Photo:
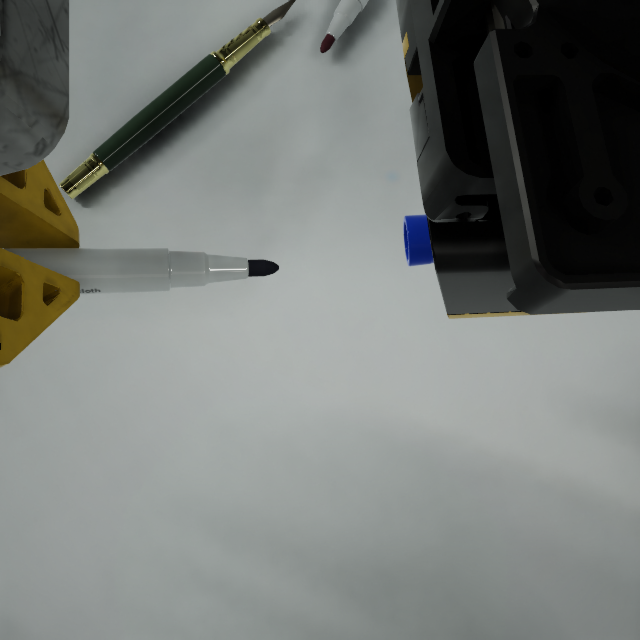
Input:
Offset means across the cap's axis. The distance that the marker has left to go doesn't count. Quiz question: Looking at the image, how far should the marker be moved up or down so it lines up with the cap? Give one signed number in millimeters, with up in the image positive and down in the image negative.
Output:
+3.8 mm
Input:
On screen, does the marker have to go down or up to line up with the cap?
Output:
Up
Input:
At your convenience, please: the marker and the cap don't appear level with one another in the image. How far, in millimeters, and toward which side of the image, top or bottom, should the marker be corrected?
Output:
Toward the top, 3.8 mm
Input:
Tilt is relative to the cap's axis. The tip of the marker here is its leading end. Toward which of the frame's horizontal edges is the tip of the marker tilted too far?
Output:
Toward the bottom edge
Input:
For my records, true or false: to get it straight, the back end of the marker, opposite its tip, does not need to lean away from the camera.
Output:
False
